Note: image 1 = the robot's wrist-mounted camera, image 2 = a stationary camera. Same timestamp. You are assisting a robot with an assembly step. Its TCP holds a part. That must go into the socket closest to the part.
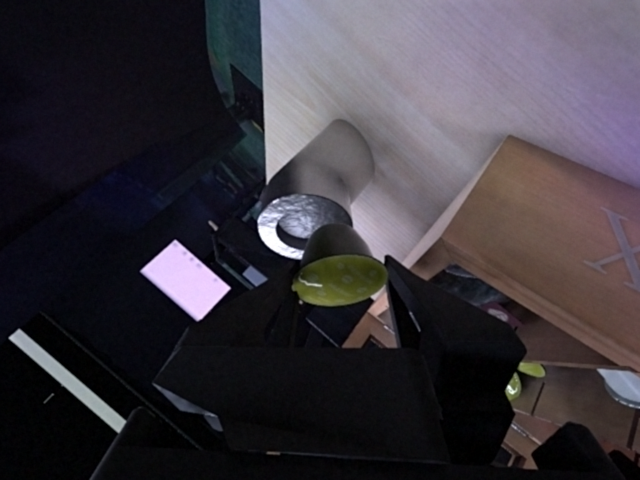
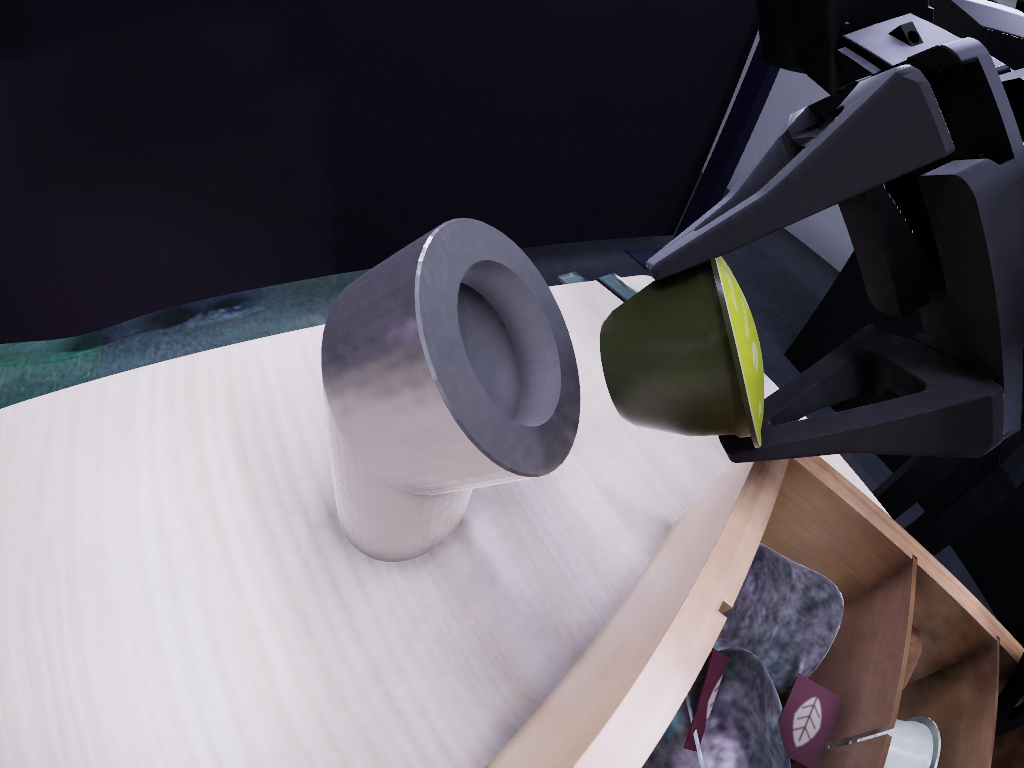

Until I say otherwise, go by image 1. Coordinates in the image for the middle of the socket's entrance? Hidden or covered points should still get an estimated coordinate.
(305, 232)

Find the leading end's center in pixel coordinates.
(333, 237)

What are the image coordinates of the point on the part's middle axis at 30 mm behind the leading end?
(338, 276)

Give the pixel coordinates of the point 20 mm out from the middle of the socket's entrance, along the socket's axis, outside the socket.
(305, 253)

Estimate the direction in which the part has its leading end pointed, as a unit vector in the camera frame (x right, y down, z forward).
[-0.08, -0.76, 0.65]

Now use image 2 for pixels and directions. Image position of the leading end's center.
(617, 371)

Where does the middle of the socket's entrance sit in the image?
(515, 340)

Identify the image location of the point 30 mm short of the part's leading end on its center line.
(723, 346)

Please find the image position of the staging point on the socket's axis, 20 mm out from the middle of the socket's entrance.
(583, 315)

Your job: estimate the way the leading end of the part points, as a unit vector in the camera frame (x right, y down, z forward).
[-0.83, 0.20, 0.51]

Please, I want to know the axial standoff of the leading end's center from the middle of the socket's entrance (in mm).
18 mm

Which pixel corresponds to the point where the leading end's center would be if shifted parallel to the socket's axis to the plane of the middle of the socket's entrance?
(562, 387)

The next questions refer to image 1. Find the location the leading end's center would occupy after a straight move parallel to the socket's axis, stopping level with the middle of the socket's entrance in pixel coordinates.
(331, 218)

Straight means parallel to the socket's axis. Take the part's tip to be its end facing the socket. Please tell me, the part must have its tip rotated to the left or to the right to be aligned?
To the right.

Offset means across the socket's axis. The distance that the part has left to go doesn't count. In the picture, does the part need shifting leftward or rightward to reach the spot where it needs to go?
It needs shifting leftward.

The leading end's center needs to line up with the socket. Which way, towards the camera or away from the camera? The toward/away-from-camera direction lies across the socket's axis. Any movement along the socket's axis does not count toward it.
Away

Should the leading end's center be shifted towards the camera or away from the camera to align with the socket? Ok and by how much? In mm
Away, 14 mm
